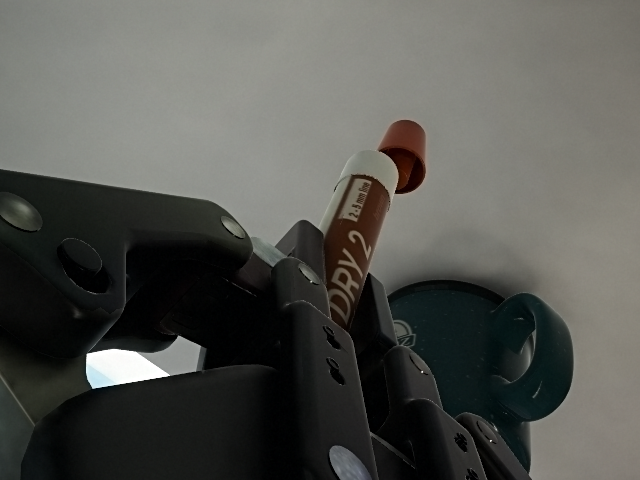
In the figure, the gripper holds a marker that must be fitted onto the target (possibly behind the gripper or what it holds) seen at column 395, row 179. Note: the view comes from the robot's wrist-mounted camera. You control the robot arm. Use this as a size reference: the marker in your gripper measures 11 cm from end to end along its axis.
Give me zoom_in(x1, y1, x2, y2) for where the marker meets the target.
zoom_in(290, 120, 420, 250)
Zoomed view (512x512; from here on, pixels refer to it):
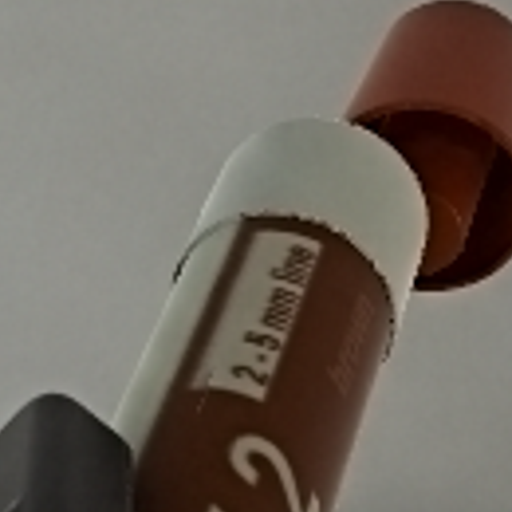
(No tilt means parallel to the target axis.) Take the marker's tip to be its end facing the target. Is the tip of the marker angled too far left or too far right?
Too far right
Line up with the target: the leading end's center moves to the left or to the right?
Right
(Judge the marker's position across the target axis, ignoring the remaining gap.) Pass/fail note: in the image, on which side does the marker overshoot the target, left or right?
Left
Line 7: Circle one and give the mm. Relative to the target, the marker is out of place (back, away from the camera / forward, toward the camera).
Forward, toward the camera, 2.6 mm
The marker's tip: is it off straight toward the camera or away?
Away, by 2.4°.
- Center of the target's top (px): (414, 233)
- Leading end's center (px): (322, 209)
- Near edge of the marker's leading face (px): (346, 115)
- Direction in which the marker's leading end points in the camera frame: [0.24, -0.56, 0.79]
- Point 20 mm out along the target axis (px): (380, 369)
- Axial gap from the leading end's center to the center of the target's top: 4.1 mm
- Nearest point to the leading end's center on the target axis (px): (407, 259)
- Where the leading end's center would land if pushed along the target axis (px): (329, 183)
